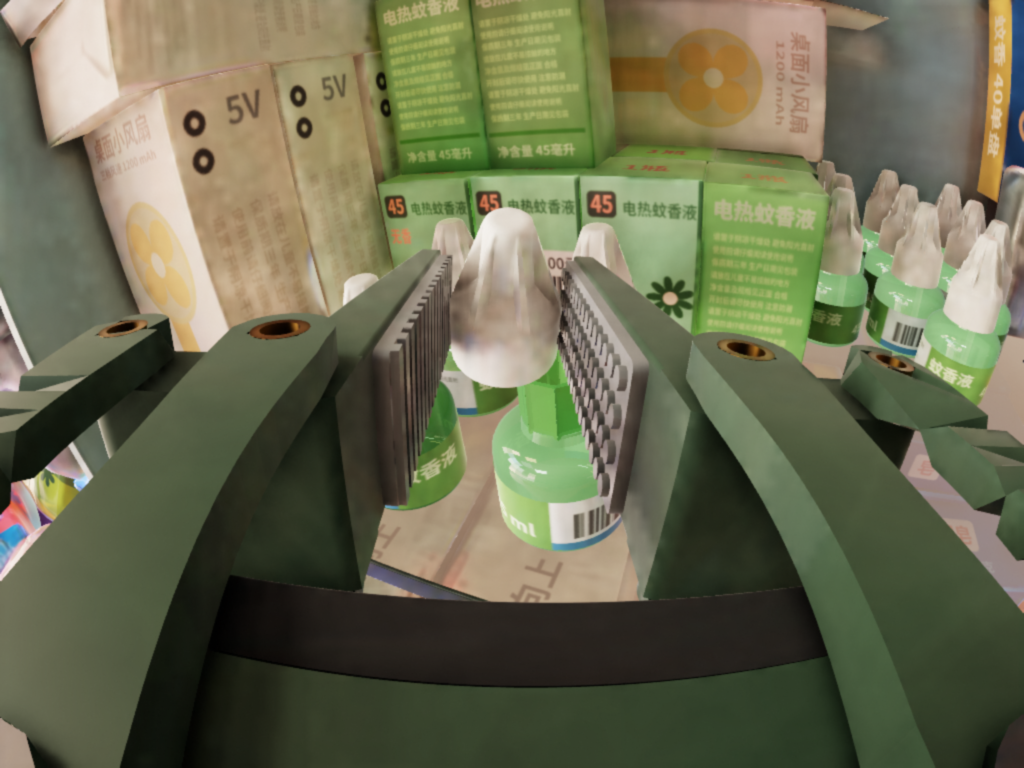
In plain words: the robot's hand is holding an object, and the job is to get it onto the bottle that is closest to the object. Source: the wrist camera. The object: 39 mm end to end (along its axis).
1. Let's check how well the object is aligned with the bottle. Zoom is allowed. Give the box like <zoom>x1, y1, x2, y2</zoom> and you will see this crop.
<zoom>330, 170, 660, 500</zoom>
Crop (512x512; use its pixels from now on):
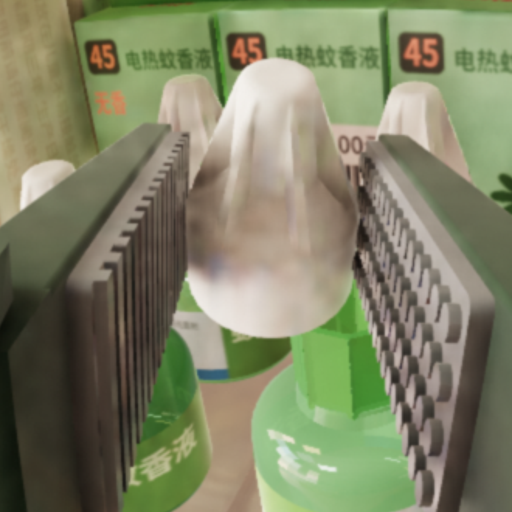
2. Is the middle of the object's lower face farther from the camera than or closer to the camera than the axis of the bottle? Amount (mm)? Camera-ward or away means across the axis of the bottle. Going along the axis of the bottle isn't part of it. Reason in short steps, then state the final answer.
Bottom at (270, 272), bottle at (351, 302)
Gap along the axis ≈ 6.6 mm
Pushed straight on, it lands at (274, 306)
Its miss has a component of 3.3 px farther from the camera
Scale that way ≈ 3.18 px/mm
Offset = 3.3 / 3.18 = 1.0 mm
=> 1.0 mm farther
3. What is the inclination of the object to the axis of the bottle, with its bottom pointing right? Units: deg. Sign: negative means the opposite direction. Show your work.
Bottom at (270, 272)
30 mm back along its center line: (275, 129)
If it were straight, that would be at (248, 97)
The difference has a component of 25.8 px right
At about 7.06 px/mm, that's 25.8 / 7.06 = 3.7 mm
Its tail end leans asin(3.7 / 30) = 7° that way, so its bottom points left
=> -7
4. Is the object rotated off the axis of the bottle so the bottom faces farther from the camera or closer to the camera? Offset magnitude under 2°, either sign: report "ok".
Farther
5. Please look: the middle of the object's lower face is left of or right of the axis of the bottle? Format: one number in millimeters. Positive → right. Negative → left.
-12.8
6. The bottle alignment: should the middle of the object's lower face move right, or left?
Right
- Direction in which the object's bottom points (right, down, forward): [-0.03, 0.60, 0.80]
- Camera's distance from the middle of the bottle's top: 13.4 cm
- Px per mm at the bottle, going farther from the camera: 3.2
